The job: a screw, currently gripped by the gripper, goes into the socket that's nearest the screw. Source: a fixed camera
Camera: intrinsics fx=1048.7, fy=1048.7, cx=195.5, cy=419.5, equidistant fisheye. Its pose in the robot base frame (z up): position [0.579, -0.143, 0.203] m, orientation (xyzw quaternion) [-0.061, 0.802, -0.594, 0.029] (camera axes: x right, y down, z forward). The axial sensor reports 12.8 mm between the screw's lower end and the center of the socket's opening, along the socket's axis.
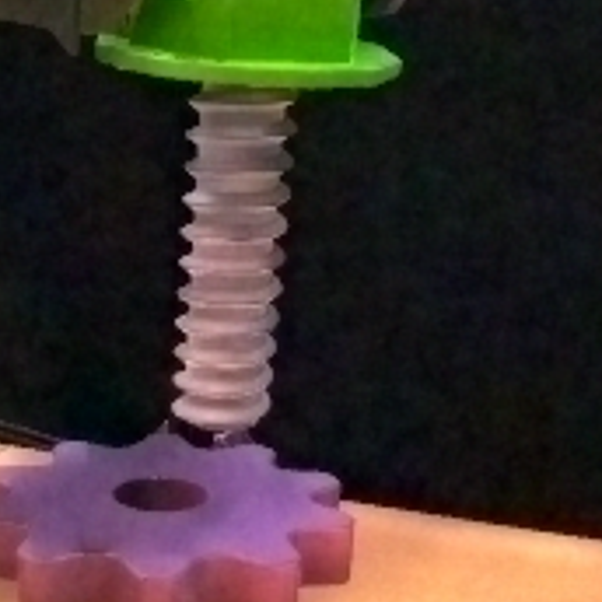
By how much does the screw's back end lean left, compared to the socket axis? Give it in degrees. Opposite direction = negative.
-2
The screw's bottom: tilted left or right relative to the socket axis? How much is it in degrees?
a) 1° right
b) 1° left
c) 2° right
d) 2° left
d
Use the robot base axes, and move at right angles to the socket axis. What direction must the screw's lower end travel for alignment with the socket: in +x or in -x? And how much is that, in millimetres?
7.5 mm +x
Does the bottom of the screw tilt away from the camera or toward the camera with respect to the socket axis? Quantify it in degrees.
12° away
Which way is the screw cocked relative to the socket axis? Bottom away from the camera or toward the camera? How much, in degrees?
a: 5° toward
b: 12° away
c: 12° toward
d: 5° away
b
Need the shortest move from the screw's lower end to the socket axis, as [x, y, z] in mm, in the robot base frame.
[7.5, -4.3, 0.0]
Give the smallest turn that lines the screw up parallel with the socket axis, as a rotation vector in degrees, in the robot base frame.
[11, 3, 0]
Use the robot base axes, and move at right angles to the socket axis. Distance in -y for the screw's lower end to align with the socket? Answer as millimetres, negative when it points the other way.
4.3
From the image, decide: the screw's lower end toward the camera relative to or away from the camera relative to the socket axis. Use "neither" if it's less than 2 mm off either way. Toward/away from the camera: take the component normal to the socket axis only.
toward
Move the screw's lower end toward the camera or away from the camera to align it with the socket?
away
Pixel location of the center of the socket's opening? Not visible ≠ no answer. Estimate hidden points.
[161, 493]
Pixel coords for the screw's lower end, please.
[214, 417]
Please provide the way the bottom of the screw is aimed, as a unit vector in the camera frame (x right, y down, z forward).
[-0.06, 0.87, 0.48]
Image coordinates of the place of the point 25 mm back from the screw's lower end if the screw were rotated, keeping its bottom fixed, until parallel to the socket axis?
[220, 225]
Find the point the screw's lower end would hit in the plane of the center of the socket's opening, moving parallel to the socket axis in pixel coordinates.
[211, 508]
